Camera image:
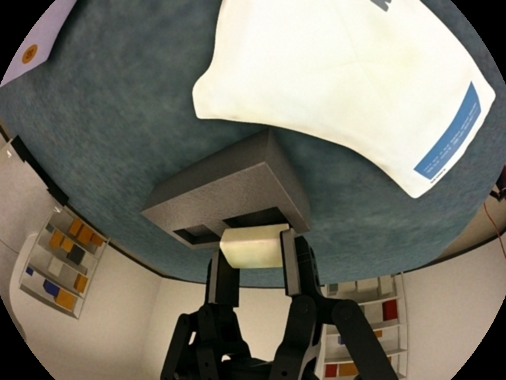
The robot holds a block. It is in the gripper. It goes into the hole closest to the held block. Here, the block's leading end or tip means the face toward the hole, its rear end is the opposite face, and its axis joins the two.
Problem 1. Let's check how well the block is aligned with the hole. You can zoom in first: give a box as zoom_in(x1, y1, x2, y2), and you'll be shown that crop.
zoom_in(180, 150, 330, 300)
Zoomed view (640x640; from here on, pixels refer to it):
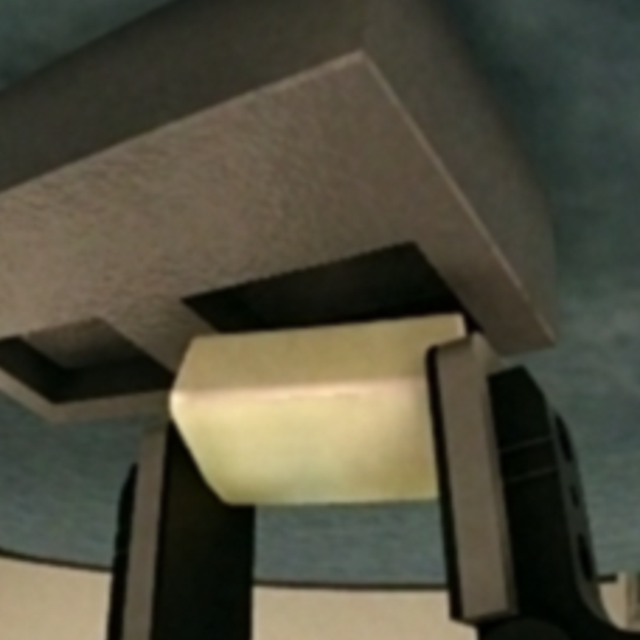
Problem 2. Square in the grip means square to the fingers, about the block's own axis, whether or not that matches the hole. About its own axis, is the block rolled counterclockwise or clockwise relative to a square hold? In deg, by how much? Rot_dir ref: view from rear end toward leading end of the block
15° clockwise
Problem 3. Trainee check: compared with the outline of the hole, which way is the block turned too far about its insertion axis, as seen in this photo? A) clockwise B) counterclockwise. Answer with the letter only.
A
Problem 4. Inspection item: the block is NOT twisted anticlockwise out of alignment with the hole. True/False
True
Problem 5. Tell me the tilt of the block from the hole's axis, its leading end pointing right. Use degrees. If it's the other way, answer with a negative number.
2
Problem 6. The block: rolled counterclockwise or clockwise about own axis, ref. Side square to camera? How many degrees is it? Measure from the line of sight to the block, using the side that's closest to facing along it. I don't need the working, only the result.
20° counterclockwise
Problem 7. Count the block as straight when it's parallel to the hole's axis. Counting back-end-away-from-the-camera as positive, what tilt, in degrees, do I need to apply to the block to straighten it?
18 degrees
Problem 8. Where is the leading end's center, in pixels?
(340, 378)
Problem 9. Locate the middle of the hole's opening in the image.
(330, 317)
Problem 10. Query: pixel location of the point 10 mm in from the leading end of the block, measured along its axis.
(332, 425)
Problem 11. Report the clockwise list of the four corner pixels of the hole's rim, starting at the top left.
(177, 298), (413, 240), (485, 333), (269, 374)
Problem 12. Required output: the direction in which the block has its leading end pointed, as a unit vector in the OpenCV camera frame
[0.15, -0.50, 0.85]
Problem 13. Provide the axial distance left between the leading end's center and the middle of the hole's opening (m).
0.0113
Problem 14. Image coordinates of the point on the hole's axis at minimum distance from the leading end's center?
(322, 378)
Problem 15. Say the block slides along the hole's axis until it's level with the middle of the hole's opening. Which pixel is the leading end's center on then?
(348, 317)
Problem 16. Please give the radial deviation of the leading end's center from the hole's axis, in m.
0.0029
